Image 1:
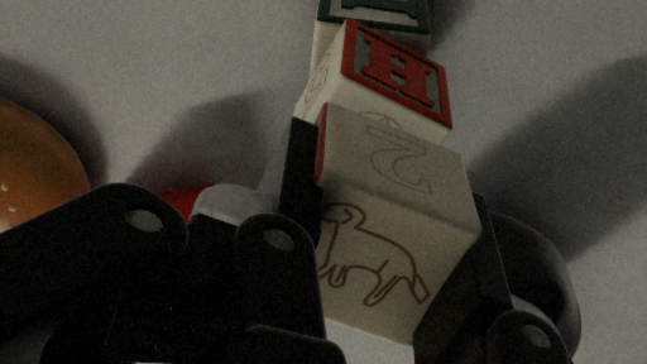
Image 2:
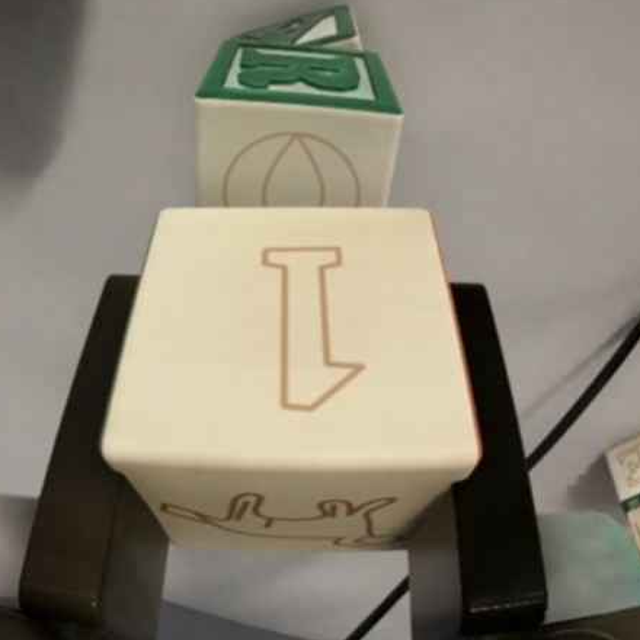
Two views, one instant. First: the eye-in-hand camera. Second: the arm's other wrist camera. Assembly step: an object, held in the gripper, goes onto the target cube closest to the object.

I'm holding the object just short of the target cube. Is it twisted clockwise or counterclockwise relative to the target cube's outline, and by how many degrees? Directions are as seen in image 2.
Counterclockwise, 5 degrees.
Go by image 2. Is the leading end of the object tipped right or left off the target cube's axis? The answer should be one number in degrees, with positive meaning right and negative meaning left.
-1
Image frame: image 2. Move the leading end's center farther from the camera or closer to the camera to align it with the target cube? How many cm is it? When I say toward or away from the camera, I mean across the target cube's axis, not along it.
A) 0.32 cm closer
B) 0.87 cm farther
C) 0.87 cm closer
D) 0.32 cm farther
A
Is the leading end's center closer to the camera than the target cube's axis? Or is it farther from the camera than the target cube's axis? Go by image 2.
Farther
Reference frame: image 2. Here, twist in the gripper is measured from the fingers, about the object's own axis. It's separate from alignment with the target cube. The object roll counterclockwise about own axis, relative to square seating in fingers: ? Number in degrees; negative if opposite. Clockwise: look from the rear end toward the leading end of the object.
1
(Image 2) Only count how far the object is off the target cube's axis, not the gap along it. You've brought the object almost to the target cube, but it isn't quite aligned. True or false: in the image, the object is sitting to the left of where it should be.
False
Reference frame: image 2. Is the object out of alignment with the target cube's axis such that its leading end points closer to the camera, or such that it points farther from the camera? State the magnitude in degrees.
Closer, 8°
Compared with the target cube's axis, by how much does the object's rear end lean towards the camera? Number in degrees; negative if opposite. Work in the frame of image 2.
-8
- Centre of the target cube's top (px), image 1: (365, 150)
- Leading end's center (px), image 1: (365, 183)
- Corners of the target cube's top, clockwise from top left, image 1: (340, 71), (455, 129), (386, 219), (280, 171)
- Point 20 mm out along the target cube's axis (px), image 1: (363, 203)
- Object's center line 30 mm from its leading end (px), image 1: (370, 265)
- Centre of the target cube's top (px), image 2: (291, 196)
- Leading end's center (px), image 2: (295, 290)
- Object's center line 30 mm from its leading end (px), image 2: (289, 519)
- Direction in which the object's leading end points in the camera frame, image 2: [0.03, -0.74, 0.68]
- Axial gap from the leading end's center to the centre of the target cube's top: 1.75 cm
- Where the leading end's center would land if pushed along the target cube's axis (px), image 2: (298, 214)
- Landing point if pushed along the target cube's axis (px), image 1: (366, 138)
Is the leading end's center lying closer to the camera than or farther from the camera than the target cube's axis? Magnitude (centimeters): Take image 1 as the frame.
Closer, 0.34 cm
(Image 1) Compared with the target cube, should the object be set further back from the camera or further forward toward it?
Further back
